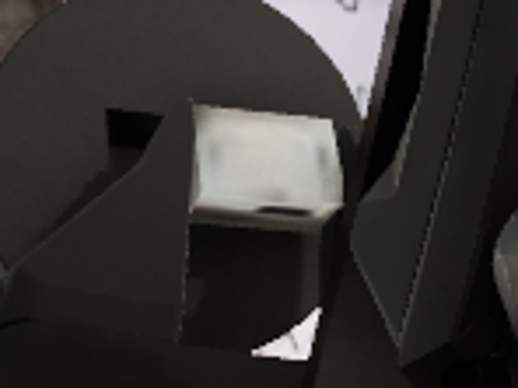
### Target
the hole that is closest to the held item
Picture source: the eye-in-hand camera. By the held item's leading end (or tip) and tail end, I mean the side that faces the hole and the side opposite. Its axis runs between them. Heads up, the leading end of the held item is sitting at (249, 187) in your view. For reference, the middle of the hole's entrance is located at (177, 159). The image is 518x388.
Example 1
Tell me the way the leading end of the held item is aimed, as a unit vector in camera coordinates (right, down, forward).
[-0.22, 0.48, 0.85]
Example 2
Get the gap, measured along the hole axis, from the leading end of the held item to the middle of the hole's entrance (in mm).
7 mm
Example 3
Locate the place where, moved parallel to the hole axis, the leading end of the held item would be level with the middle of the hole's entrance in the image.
(241, 197)
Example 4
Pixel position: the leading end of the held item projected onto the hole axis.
(183, 149)
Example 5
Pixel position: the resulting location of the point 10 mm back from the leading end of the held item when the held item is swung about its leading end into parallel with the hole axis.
(261, 173)
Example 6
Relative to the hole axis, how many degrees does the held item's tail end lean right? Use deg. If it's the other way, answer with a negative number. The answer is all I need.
-1
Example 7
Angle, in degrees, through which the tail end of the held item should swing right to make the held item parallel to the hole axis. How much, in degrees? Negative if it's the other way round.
1
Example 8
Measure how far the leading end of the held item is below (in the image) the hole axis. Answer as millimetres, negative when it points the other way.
6
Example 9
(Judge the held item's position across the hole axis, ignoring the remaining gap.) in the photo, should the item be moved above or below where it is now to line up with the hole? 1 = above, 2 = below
1
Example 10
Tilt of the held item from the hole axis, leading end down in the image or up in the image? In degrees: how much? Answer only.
Down, 5°
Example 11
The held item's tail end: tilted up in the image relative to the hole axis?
Yes
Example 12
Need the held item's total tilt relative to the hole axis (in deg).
5°
